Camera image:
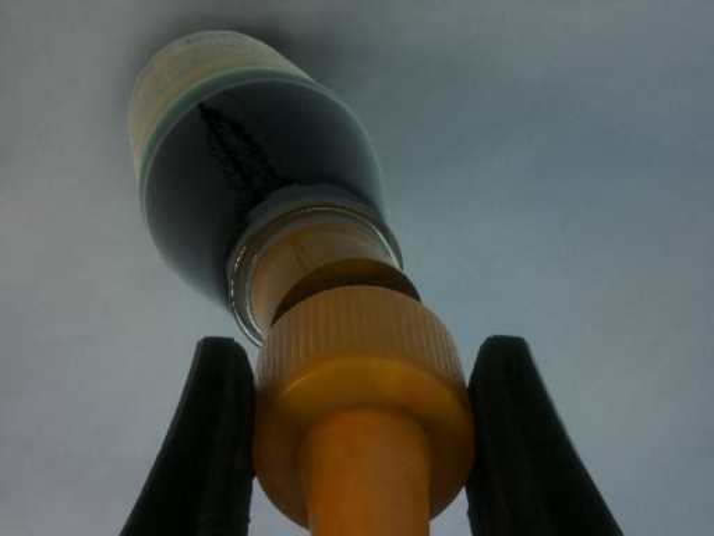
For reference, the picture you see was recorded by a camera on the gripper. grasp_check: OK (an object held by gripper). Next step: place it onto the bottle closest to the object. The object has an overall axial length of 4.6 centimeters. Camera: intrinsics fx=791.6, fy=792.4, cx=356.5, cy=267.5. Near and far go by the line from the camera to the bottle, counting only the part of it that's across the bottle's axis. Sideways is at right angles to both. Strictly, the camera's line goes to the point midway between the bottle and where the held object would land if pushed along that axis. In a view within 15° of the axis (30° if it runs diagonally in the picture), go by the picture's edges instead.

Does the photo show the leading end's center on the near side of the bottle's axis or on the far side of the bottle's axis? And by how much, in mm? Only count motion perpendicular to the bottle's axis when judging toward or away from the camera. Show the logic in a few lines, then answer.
Leading end at (358, 377), bottle at (348, 332)
Gap along the axis ≈ 4.9 mm
Pushed straight on, it lands at (349, 361)
Its miss has a component of 24.7 px to the far side
Scale that way ≈ 5.33 px/mm
Offset = 24.7 / 5.33 = 4.6 mm
So: Far side, 4.6 mm
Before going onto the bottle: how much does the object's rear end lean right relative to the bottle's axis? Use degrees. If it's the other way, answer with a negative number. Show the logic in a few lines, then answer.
Leading end at (358, 377)
30 mm back along its center line: (368, 508)
If it were straight, that would be at (431, 504)
The difference has a component of 55.5 px left
At about 8.43 px/mm, that's 55.5 / 8.43 = 6.6 mm
Its rear end leans asin(6.6 / 30) = 13° that way, so its leading end points right
So: -13
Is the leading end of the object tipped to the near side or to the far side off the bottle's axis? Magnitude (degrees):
Far side, 7°
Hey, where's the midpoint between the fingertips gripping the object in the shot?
(363, 374)
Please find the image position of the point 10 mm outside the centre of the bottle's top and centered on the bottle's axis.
(367, 364)
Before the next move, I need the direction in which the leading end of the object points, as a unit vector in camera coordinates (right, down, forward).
[-0.04, -0.39, 0.92]
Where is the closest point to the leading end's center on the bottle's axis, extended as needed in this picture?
(357, 348)
